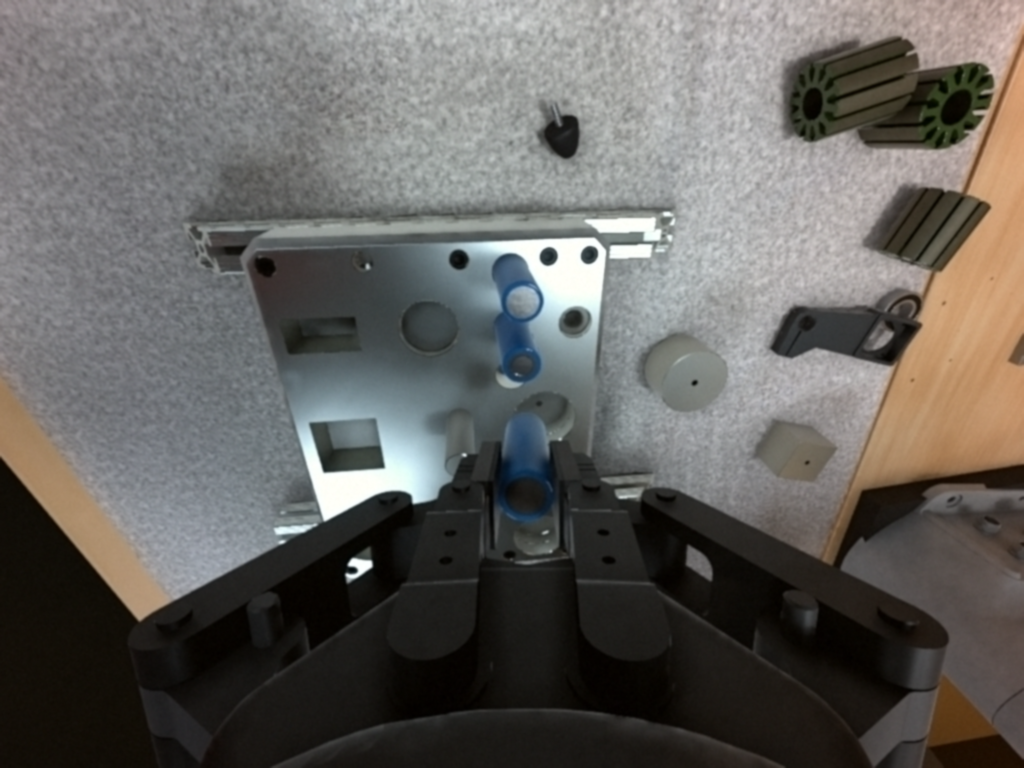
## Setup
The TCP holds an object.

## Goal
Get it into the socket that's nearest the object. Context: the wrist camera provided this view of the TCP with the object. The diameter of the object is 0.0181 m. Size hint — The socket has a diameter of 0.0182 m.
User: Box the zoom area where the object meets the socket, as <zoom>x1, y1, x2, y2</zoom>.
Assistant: <zoom>350, 290, 620, 560</zoom>
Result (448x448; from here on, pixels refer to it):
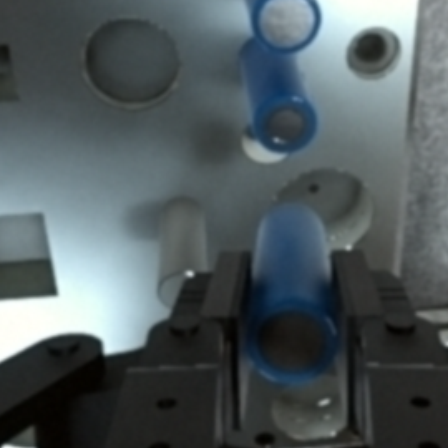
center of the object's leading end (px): (291, 234)
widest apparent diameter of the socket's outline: 53 px
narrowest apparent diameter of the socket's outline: 46 px
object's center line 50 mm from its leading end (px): (291, 312)
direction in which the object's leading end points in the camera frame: [0.03, -0.22, 0.97]
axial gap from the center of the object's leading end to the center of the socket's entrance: 58 mm
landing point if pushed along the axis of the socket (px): (268, 138)
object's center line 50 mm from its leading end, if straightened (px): (323, 365)
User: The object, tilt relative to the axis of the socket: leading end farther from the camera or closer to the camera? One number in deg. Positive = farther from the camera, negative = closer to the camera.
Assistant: 17
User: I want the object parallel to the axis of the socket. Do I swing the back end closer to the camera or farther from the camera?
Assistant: farther
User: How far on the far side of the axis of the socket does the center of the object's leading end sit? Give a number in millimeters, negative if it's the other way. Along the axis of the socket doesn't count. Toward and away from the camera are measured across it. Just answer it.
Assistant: -1
